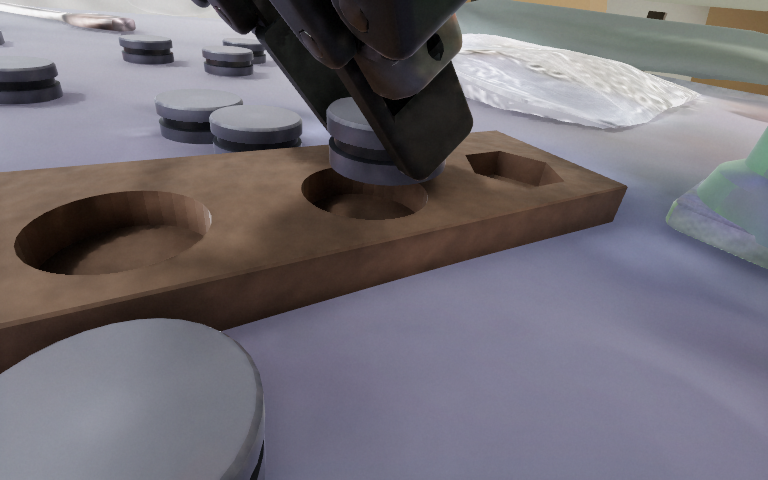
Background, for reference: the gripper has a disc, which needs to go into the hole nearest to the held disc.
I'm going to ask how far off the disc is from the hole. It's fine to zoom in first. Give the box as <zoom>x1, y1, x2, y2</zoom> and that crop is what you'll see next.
<zoom>250, 50, 530, 330</zoom>
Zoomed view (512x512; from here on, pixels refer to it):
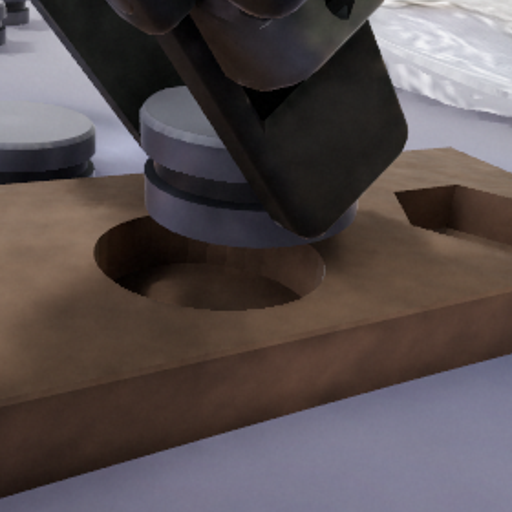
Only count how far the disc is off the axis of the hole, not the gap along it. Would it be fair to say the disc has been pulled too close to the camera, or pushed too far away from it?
pushed
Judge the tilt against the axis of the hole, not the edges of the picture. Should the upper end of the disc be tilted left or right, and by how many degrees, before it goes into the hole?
Right, 4 degrees
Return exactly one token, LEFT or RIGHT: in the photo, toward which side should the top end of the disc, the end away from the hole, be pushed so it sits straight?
RIGHT
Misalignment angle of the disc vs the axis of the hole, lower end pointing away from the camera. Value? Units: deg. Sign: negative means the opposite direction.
2
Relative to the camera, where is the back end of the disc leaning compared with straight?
Toward the camera
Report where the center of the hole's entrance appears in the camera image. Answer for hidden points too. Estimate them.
[211, 255]
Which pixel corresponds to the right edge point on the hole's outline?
[325, 266]
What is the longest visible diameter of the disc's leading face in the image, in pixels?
211 px
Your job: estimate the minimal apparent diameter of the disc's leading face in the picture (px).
83 px
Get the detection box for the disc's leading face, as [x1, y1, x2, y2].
[145, 170, 355, 254]
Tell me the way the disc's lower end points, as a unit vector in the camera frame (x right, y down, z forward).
[-0.04, 0.84, 0.55]
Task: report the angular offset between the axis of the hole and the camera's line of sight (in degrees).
66°
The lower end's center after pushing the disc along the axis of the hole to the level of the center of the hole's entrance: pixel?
[248, 233]
